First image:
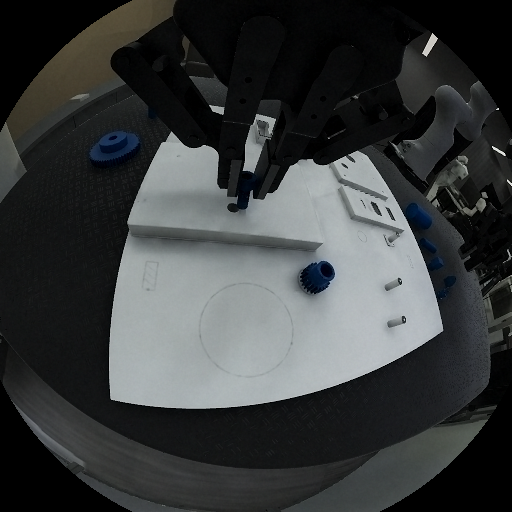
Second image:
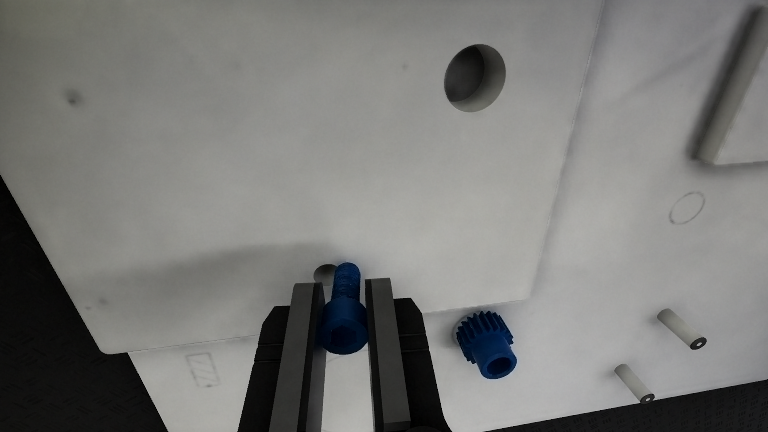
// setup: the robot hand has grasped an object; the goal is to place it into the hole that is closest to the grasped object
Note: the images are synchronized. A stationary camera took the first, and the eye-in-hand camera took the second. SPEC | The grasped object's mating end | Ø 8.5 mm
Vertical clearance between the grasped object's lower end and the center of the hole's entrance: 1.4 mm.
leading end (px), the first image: [242, 206]
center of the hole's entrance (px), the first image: [233, 207]
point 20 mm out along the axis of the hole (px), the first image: [239, 188]
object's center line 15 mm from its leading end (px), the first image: [244, 191]
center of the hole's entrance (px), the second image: [327, 275]
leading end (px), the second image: [347, 273]
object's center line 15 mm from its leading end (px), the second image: [345, 304]
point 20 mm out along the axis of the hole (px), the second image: [330, 320]
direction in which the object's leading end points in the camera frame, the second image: [-0.05, -0.45, 0.89]
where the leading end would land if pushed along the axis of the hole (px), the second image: [347, 270]
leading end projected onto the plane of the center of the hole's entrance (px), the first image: [241, 207]

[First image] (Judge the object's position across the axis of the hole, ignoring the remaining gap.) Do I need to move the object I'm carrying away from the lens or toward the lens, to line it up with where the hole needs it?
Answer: I need to move it toward the lens.

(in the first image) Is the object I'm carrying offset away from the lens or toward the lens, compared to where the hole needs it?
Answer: It's offset away from the lens.

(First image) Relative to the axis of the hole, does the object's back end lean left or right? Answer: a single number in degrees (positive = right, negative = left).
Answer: -7

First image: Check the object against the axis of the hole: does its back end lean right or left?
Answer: left

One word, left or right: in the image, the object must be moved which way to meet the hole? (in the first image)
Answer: left

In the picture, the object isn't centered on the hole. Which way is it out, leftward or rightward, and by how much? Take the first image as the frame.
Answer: Rightward, 5.9 mm
